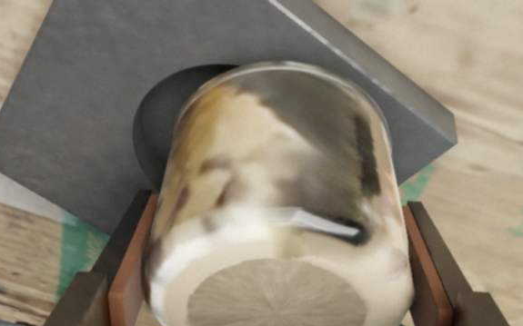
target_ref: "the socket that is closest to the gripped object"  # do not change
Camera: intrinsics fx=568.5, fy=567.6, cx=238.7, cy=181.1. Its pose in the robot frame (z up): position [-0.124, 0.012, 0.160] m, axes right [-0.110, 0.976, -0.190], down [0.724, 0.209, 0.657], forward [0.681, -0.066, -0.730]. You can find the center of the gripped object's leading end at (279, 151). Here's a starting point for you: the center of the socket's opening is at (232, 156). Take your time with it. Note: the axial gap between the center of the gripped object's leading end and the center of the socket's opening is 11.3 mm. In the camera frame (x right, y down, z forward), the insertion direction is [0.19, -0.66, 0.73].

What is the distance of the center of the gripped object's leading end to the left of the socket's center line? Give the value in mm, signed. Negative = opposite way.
-14.4
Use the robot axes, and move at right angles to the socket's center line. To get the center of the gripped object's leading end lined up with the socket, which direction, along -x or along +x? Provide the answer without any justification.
+x
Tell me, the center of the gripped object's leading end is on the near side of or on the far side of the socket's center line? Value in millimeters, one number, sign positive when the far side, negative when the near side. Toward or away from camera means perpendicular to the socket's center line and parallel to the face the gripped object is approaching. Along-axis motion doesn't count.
-16.9
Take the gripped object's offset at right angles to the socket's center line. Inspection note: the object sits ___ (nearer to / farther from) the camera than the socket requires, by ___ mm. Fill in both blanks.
Nearer to, 16.9 mm
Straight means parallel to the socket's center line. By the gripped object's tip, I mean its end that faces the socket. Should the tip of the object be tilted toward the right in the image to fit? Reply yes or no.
yes
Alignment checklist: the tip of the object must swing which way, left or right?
right
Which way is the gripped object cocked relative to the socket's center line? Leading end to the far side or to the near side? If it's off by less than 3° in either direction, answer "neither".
neither
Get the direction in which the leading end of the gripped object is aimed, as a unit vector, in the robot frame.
[-0.01, -0.13, -0.99]
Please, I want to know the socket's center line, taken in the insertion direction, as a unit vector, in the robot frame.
[0.00, 0.00, -1.00]
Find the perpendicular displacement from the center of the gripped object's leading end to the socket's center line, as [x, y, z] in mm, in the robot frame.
[15.8, -15.7, 0.0]
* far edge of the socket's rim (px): (216, 224)
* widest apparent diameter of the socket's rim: 210 px
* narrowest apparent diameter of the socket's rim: 159 px
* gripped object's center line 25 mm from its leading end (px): (277, 208)
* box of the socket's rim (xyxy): [132, 64, 337, 228]
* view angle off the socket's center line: 41°
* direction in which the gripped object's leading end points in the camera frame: [0.06, -0.69, 0.73]
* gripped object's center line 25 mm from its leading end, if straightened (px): (266, 205)
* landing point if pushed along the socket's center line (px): (283, 129)
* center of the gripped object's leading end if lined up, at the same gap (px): (225, 177)
